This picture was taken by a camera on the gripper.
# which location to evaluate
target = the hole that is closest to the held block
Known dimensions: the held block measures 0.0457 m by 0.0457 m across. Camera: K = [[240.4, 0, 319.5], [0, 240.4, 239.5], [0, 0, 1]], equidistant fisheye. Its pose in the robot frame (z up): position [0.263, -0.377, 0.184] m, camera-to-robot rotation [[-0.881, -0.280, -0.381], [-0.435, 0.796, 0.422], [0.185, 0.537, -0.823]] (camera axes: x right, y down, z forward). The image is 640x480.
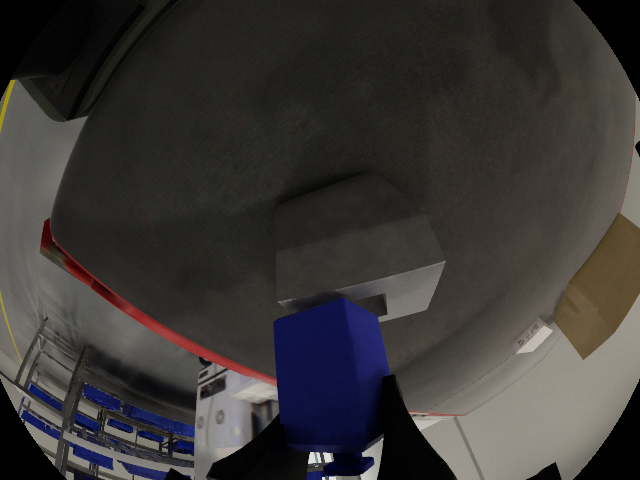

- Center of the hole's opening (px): (351, 313)
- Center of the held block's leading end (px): (327, 316)
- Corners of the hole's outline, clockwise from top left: (306, 310), (385, 292), (387, 314), (326, 327)
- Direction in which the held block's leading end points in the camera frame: [-0.12, -0.79, 0.60]

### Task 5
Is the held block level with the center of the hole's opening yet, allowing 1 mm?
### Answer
No
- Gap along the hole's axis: 5 mm
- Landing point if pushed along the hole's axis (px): (326, 308)

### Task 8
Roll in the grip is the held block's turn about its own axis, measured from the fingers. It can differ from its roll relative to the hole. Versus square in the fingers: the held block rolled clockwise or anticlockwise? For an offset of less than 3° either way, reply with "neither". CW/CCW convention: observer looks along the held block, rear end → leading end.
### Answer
Anticlockwise

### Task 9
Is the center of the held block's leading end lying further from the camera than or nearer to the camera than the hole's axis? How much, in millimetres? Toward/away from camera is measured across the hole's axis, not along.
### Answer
Hard to tell from this view: probably between 24 mm nearer and 14 mm nearer. I'd look again from closer, or from another side.

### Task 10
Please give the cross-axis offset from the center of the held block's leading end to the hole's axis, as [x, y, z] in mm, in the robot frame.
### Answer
[-22.6, 4.7, -4.1]

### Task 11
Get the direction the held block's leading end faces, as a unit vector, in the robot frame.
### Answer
[0.10, -0.33, -0.94]

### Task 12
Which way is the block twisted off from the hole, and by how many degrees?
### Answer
Counterclockwise, 18°

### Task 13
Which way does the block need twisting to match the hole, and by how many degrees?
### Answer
Clockwise, 18°

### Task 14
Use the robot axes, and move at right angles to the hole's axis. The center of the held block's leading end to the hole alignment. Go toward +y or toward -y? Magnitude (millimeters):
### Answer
5 mm +y

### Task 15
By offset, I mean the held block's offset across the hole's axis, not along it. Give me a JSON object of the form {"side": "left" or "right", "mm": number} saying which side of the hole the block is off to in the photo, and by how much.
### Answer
{"side": "left", "mm": 15}

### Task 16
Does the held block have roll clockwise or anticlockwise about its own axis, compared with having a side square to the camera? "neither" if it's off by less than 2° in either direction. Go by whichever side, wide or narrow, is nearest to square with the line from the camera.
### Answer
Anticlockwise

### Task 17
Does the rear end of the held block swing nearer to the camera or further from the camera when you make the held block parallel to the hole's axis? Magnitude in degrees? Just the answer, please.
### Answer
1° further

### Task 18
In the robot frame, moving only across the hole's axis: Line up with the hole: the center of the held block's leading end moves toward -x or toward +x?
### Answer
-x
